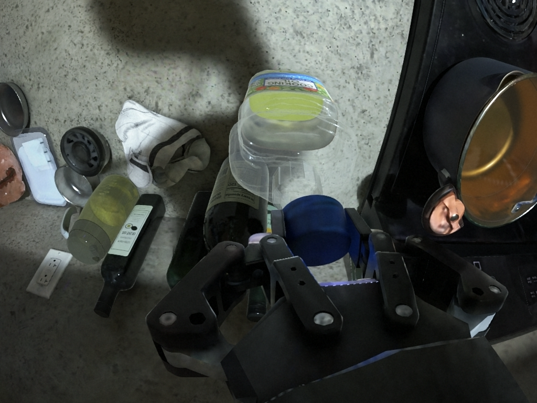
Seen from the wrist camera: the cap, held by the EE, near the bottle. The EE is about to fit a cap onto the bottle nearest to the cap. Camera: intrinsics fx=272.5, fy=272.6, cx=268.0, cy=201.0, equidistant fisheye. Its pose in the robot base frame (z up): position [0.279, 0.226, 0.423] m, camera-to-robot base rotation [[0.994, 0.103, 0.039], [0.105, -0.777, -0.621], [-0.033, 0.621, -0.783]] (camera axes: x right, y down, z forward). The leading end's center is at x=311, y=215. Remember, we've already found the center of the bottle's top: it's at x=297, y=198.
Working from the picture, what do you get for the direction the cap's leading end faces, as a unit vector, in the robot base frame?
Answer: [-0.07, 0.18, -0.98]
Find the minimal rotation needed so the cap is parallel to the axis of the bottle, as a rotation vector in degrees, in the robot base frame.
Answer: [-10, -4, 0]
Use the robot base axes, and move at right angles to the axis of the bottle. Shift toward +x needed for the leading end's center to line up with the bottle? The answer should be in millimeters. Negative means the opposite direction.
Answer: -7.8
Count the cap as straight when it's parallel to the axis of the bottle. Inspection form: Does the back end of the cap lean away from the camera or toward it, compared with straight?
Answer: The back end leans 11° away from the camera.
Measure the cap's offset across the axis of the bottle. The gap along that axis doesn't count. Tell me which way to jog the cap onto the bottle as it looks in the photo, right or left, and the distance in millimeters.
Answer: Left, 8.1 millimeters
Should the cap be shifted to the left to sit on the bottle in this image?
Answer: Yes
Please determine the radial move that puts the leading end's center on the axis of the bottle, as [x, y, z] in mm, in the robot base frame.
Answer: [-7.8, -2.5, 0.0]
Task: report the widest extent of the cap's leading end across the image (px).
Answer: 65
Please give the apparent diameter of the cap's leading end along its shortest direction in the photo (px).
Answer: 39
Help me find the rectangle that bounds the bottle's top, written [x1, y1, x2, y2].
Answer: [272, 177, 323, 217]
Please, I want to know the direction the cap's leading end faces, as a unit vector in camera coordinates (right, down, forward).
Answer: [-0.02, -0.76, 0.65]
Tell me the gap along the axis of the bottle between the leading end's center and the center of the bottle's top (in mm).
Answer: 19.9
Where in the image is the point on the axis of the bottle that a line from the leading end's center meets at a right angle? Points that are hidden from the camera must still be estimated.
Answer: x=299, y=217
